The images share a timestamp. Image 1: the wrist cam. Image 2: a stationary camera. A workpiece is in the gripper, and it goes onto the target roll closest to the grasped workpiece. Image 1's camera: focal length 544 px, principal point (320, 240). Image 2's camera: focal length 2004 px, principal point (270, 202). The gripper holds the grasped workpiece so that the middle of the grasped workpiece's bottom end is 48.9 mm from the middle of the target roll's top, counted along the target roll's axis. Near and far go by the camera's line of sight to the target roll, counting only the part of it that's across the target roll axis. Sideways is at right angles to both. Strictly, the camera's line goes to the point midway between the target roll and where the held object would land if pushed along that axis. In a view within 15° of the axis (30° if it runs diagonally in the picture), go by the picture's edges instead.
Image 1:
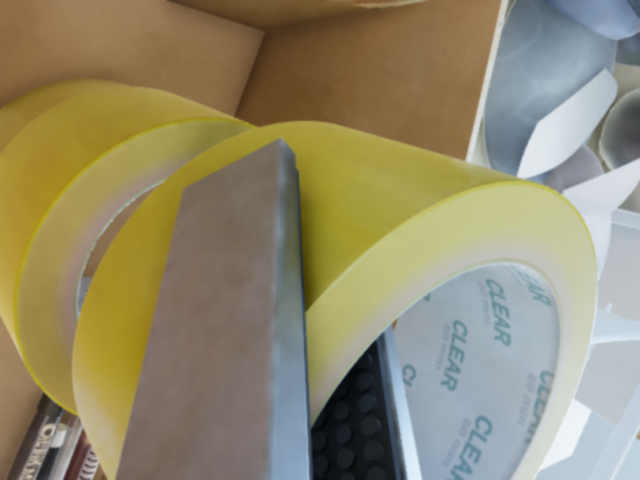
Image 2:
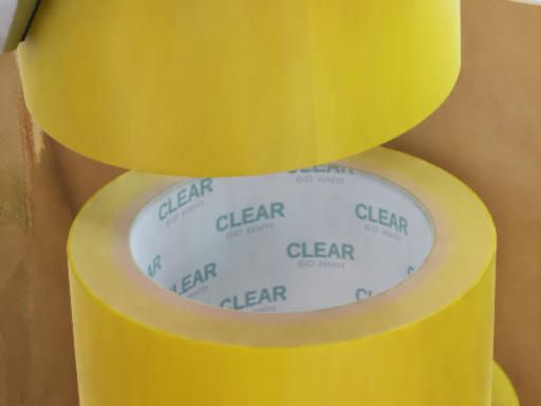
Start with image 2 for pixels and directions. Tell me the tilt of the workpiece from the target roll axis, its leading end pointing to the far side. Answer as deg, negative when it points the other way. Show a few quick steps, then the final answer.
If it were straight, the workpiece would be seen about 65° from end-on
It's seen about 63° from end-on
Its tail end leans 65 - 63 = 2° to the near side, so its leading end points to the far side
So: 2

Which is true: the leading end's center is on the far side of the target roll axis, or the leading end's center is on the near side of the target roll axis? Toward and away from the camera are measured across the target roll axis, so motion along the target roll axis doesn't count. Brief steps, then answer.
Image 2: leading end at (241, 67), target roll at (281, 232)
Image 1: leading end at (284, 322), target roll at (199, 283)
Let g be the gap along the axis, d the offset away from image 2's camera, and s the offset to the right in image 2
s ≈ -9.5 mm
In image 2 it looks 44.2 mm out along the axis: 0.87 g + 0.5 d = 44.2
In image 1 it looks -7.9 mm across the axis (down is positive): -0.87 d + 0.5 s = -7.9
Solving: g = 48.7 mm, d = 3.6 mm
So: Far side

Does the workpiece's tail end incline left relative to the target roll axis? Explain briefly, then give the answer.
Leading end at (241, 67)
10 mm back along its center line: (238, 34)
If it were straight, that would be at (240, 33)
The difference has a component of 1.7 px left
At about 3.76 px/mm, that's 1.7 / 3.76 = 0.5 mm
Its tail end leans asin(0.5 / 10) = 3° that way, so its leading end points right
So: Yes
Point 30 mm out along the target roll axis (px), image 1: (243, 322)
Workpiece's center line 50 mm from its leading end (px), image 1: (406, 420)
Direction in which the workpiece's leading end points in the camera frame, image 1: [-0.60, -0.33, 0.73]
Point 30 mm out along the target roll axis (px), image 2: (278, 135)
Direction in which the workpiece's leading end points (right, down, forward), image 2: [0.07, 0.85, 0.51]
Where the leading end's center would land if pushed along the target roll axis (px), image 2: (247, 226)
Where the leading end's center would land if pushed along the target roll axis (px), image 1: (204, 258)

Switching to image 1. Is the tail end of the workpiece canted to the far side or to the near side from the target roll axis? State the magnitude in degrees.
Near side, 3 degrees

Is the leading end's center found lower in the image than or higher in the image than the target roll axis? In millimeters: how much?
Higher, 8.1 mm

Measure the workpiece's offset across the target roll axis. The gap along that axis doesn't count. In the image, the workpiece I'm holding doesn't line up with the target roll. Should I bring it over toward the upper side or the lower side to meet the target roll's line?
lower
